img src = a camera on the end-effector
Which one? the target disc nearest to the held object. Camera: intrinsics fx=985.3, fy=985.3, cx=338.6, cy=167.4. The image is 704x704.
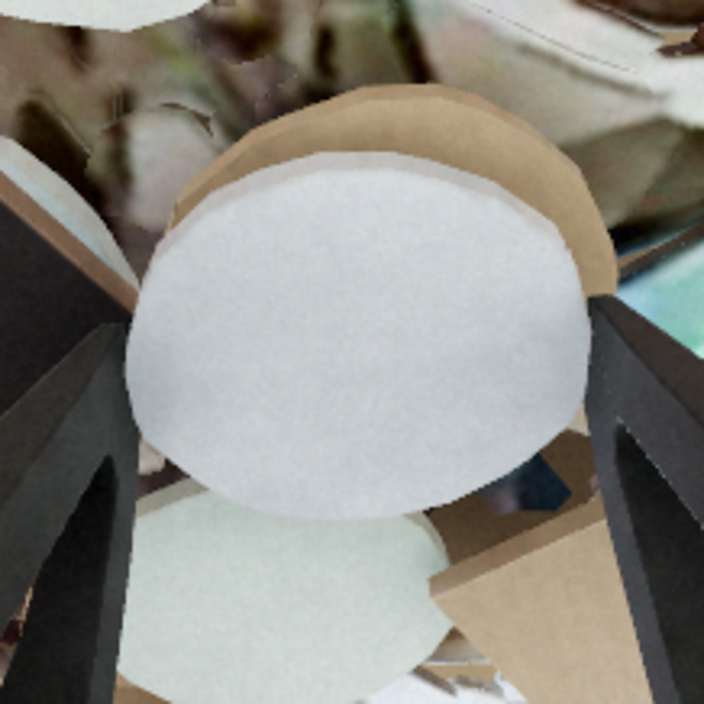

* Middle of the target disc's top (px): (382, 309)
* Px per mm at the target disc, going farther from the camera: 6.3
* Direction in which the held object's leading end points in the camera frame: [-0.05, -0.52, 0.85]
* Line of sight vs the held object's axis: 42°

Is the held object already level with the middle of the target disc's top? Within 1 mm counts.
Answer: No
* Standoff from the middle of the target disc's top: 6 mm

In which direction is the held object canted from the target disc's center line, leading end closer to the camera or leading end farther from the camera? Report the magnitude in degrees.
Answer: 0°

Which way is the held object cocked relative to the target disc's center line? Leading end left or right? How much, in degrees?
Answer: 0°
